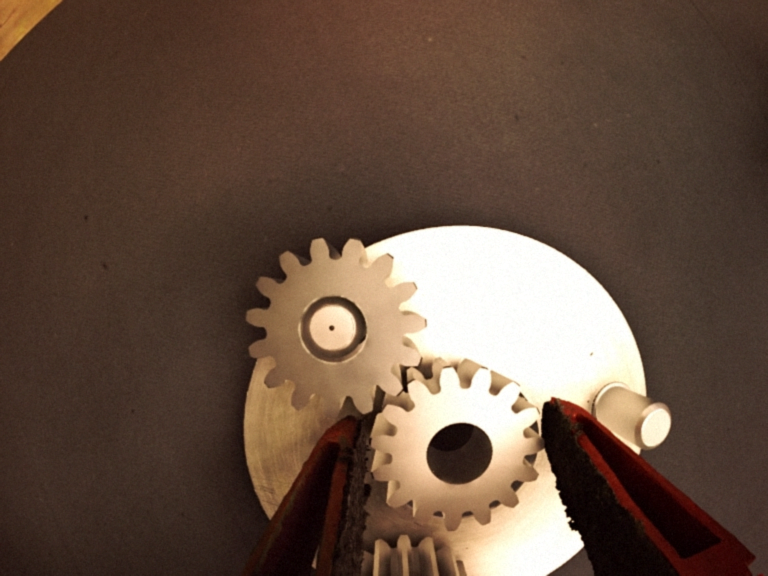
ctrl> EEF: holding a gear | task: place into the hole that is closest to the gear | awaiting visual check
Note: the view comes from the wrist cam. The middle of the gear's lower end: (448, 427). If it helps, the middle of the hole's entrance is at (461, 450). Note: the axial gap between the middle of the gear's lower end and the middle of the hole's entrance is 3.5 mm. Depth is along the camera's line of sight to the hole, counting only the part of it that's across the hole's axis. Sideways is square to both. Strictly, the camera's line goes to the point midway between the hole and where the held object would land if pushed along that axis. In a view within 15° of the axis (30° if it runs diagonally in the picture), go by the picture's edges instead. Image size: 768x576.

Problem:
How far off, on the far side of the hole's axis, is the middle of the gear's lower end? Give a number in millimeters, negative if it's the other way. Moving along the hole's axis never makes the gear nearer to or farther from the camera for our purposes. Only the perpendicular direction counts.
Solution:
-10.5

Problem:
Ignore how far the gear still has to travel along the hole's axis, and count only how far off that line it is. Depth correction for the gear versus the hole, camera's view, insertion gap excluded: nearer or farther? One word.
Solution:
farther

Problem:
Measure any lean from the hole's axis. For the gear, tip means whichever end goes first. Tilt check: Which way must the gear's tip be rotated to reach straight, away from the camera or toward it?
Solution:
The tip must be rotated 5° toward the camera.

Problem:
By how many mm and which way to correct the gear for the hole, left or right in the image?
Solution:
0.7 mm right

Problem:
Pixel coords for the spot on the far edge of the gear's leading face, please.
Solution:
(474, 485)

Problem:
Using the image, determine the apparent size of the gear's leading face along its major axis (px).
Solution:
142

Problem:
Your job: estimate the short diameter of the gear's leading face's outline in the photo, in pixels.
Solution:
133

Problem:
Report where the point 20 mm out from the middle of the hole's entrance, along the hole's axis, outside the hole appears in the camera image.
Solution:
(474, 478)

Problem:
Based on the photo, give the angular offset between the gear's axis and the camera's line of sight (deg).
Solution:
16

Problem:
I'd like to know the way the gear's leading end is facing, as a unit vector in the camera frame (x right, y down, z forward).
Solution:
[0.05, 0.09, 0.99]

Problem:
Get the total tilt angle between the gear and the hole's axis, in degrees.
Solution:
5
